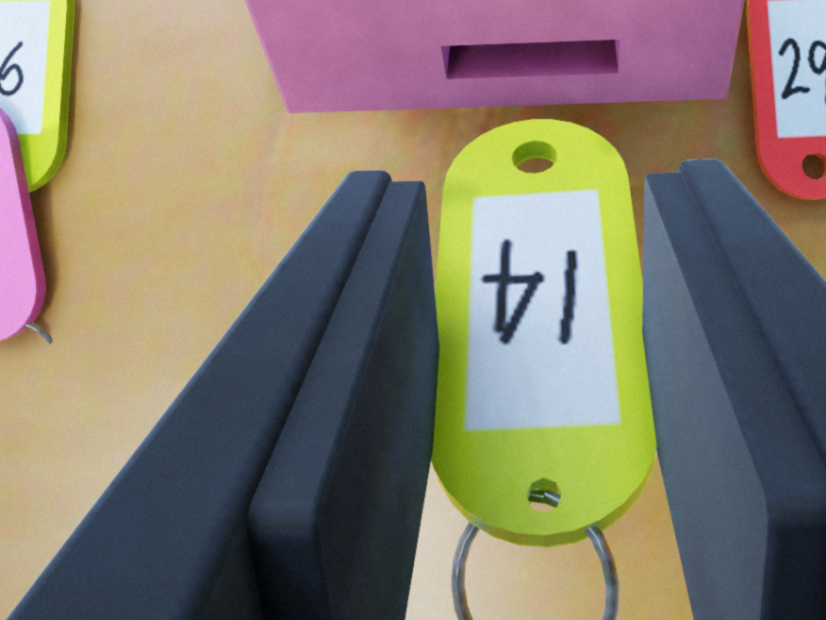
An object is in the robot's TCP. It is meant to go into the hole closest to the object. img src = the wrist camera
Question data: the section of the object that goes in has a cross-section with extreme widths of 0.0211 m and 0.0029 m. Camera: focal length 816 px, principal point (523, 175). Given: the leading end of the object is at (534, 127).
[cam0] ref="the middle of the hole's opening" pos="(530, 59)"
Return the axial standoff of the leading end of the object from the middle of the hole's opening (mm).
15.1 mm
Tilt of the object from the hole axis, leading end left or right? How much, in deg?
left, 1°
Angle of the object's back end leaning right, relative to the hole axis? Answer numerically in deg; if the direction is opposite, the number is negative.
1
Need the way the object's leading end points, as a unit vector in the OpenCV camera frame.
[-0.01, -0.73, 0.69]
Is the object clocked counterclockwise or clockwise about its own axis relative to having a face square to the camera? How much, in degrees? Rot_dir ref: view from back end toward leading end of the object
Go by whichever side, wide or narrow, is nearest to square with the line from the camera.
counterclockwise, 3°
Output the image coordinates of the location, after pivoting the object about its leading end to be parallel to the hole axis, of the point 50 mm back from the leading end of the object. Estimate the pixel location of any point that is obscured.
(533, 554)
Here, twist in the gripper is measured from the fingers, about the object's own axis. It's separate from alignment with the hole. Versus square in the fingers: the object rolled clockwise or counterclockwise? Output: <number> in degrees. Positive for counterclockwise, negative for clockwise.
3
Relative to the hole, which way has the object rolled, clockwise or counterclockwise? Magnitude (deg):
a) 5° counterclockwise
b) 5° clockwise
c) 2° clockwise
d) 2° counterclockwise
d
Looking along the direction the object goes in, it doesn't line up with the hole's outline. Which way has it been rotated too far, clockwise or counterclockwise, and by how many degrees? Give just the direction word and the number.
counterclockwise 2
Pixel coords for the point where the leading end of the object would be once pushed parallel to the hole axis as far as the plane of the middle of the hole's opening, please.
(534, 48)
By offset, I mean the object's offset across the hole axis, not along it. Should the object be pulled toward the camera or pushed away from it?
pushed
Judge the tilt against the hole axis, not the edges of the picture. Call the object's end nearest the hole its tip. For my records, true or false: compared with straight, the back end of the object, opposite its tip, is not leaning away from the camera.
True
